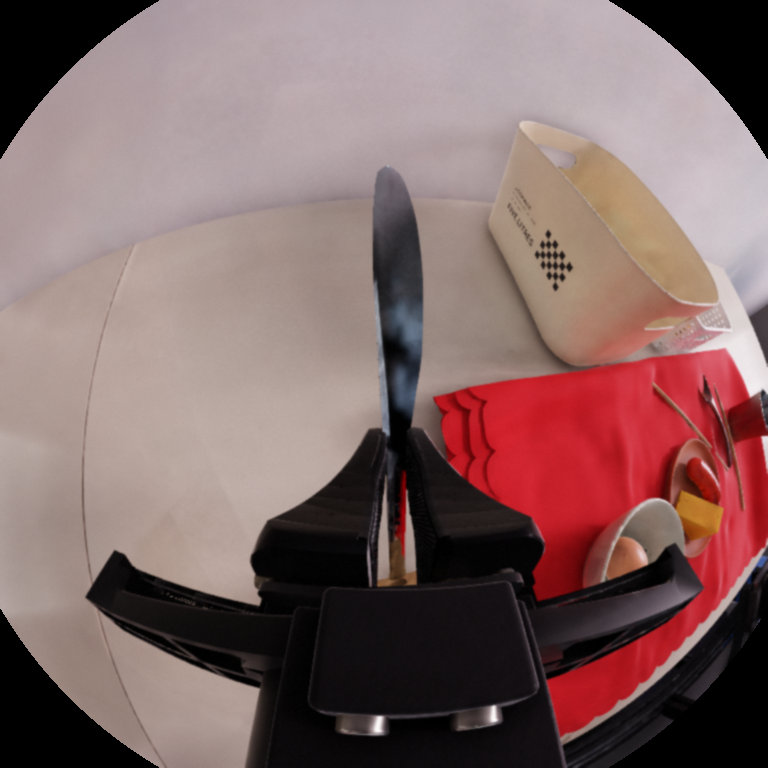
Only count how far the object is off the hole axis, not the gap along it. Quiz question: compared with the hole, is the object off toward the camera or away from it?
Away from it

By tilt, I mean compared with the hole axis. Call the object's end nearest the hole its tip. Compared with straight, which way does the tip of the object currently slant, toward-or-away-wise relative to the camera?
Away from the camera

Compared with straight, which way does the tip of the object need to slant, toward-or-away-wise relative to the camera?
Toward the camera

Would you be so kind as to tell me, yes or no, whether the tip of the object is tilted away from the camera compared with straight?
Yes
